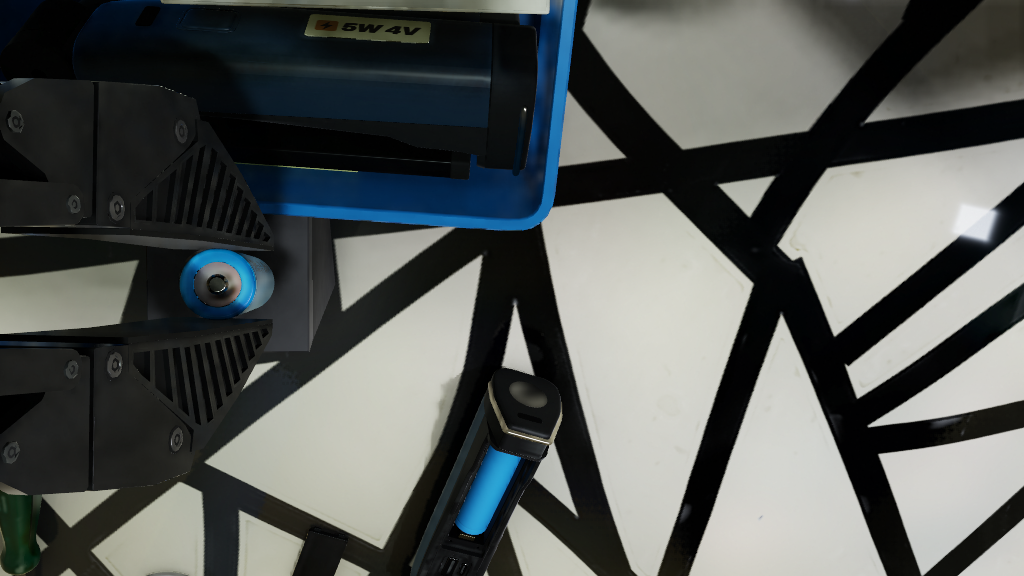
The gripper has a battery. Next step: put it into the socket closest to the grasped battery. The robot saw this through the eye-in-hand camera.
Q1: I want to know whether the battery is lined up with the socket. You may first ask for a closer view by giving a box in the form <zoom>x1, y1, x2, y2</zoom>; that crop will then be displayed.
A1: <zoom>100, 130, 350, 380</zoom>
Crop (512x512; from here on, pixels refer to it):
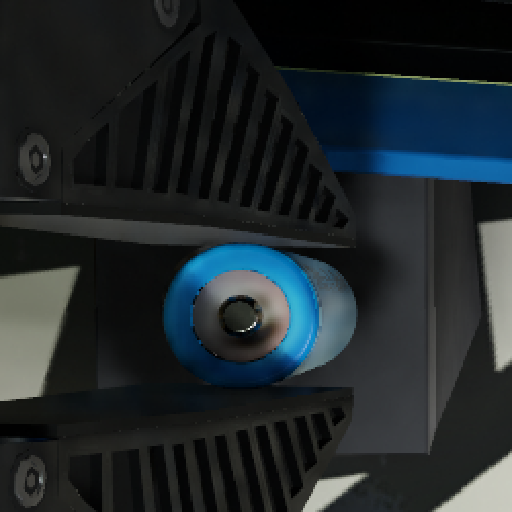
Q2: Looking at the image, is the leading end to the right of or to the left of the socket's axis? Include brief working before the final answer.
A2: Leading end at (299, 313), socket at (235, 310)
Gap along the axis ≈ 13.2 mm
Pushed straight in, it lands at (308, 307)
Its miss has a component of 73.8 px to the right
Scale that way ≈ 6.16 px/mm
Offset = 73.8 / 6.16 = 12.0 mm
So: right
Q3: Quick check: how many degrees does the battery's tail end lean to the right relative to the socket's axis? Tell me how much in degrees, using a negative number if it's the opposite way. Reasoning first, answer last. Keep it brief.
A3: Leading end at (299, 313)
50 mm back along its center line: (259, 315)
If it were straight, that would be at (252, 340)
The difference has a component of 6.9 px to the right
At about 7.93 px/mm, that's 6.9 / 7.93 = 0.9 mm
Its tail end leans asin(0.9 / 50) = 1° that way, so its leading end points to the left
So: 1
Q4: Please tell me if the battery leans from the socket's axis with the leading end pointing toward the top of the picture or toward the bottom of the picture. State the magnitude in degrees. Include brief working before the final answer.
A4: Leading end at (299, 313)
50 mm back along its center line: (259, 315)
If it were straight, that would be at (252, 340)
The difference has a component of 24.7 px toward the top of the picture
At about 7.49 px/mm, that's 24.7 / 7.49 = 3.3 mm
Its tail end leans asin(3.3 / 50) = 4° that way, so its leading end points toward the bottom of the picture
So: 4° down
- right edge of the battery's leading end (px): (357, 312)
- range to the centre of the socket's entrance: 29.0 cm
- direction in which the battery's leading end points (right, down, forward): [-0.23, -0.01, 0.97]
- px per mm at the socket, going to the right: 6.2
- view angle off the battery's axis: 6°
